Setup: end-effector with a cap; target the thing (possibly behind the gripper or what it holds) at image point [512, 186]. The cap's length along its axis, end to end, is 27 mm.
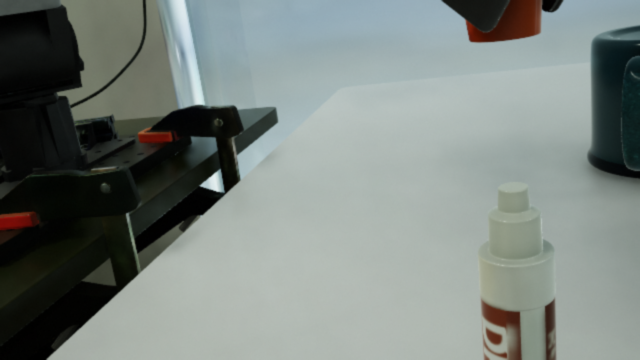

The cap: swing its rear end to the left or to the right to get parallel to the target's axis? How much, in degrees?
0°

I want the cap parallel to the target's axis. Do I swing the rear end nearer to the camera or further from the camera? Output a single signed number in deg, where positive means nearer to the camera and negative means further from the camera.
1

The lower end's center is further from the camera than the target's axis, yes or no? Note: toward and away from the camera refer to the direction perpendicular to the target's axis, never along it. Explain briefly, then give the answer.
Lower end at (504, 37), target at (512, 186)
Gap along the axis ≈ 32.5 mm
Pushed straight on, it lands at (512, 179)
Its miss has a component of 6.8 px further from the camera
Scale that way ≈ 1.4 px/mm
Offset = 6.8 / 1.4 = 4.9 mm
Answer: Yes

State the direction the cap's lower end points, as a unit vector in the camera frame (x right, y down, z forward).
[0.14, 0.95, 0.27]

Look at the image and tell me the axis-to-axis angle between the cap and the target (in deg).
1°
